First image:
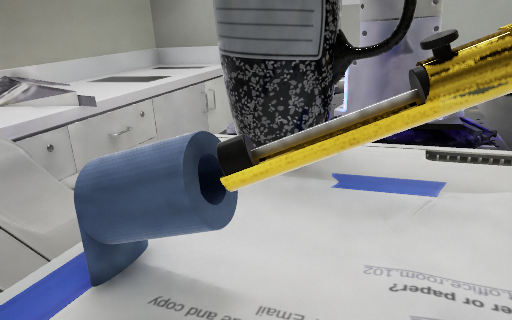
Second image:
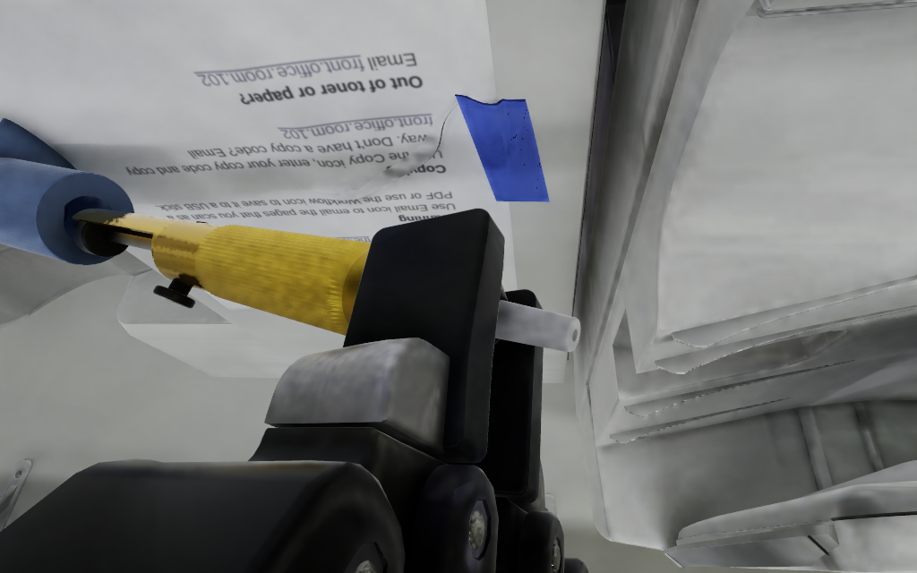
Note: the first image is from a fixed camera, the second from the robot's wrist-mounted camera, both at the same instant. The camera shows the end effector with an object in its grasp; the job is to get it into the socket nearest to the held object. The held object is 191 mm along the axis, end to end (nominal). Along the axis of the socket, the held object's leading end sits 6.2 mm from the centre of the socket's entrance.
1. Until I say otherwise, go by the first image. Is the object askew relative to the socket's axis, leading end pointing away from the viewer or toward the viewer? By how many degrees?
13° toward
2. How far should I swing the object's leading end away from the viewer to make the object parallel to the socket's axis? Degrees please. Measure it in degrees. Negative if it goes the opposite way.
13
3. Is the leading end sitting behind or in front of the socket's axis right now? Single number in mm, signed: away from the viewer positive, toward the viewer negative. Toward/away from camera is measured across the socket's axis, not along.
-2
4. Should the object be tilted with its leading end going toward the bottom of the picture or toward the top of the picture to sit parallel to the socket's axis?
up
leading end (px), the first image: (223, 168)
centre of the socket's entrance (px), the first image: (213, 179)
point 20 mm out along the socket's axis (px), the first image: (263, 169)
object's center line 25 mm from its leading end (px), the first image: (291, 143)
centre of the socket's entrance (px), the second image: (90, 219)
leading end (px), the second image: (97, 230)
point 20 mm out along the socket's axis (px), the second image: (126, 228)
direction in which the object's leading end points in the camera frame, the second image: [-0.82, -0.15, 0.56]
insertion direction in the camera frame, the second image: [-0.93, -0.20, 0.32]
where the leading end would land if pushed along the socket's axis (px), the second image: (86, 228)
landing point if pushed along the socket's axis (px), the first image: (208, 171)
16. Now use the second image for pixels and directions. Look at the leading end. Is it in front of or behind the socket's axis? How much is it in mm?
0 mm
